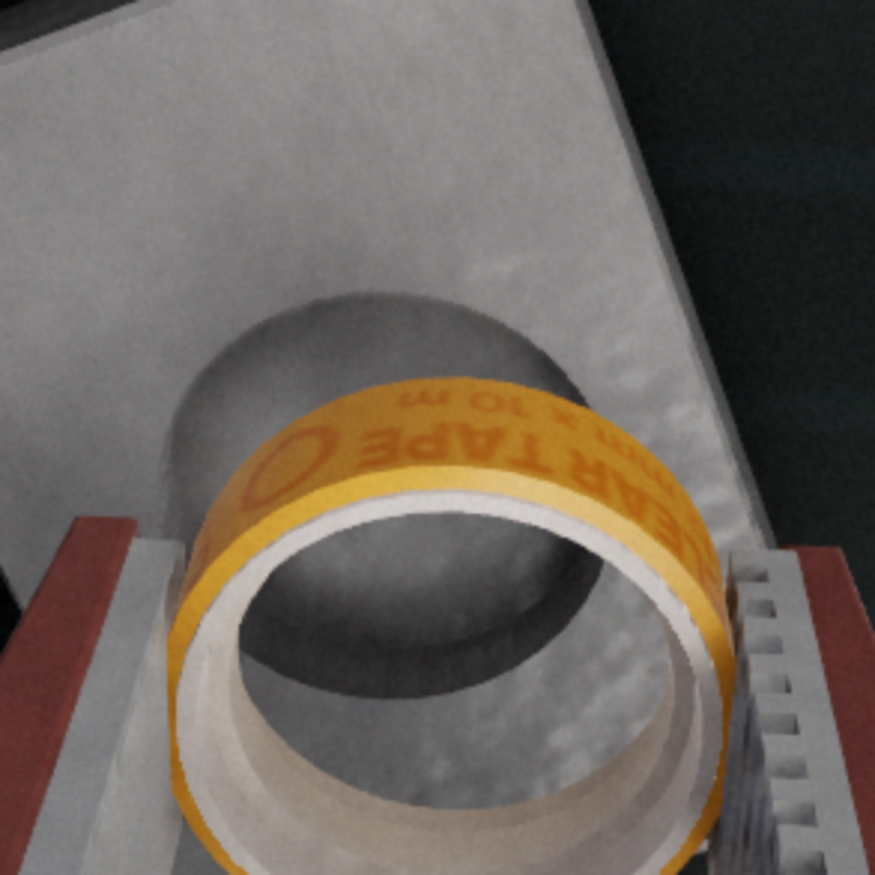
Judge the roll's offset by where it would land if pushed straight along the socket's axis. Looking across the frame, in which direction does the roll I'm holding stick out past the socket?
To the right.
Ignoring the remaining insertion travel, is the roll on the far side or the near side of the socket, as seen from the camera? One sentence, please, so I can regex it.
It is on the near side.
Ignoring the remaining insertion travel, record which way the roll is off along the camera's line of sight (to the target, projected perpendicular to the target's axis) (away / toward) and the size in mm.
Toward, 8.3 mm
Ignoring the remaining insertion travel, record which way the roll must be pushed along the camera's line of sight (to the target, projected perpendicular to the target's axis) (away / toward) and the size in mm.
Away, 8.3 mm
